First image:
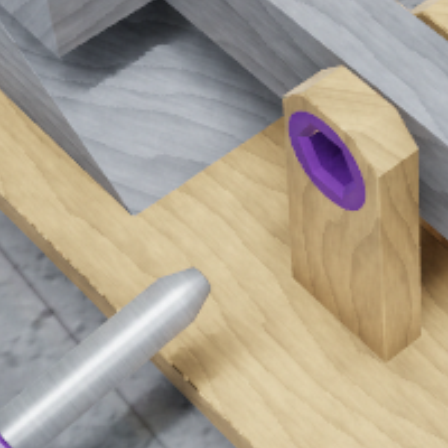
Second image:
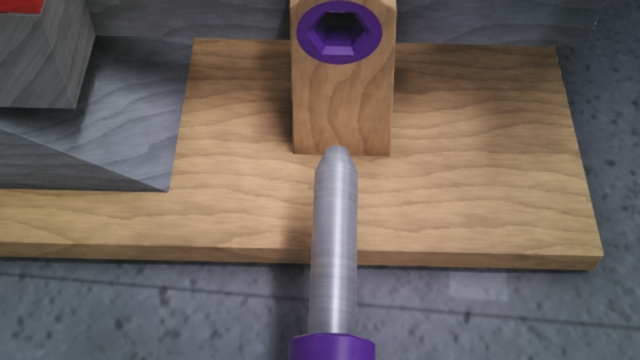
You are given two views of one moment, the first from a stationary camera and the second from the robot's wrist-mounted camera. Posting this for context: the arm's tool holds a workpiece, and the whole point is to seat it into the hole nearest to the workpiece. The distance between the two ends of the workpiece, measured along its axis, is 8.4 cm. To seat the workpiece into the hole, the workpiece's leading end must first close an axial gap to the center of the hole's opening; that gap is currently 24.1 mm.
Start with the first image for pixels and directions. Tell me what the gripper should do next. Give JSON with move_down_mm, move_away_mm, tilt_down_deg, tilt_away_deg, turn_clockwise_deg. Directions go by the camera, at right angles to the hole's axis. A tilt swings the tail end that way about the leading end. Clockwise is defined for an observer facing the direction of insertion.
{"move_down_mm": -3.3, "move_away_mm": -5.6, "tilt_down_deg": -5, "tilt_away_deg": -9, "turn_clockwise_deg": 0}
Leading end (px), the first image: (203,277)
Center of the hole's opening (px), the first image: (328,160)
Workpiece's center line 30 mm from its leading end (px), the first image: (40,413)
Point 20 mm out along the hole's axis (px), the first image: (222,234)
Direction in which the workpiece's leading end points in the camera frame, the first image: [0.74, -0.64, 0.21]
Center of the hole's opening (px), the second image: (339,33)
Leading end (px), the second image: (337,149)
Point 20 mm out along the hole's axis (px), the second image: (338,109)
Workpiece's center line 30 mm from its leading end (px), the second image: (332,306)
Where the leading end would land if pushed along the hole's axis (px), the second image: (337,56)
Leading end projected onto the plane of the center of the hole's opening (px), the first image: (328,188)
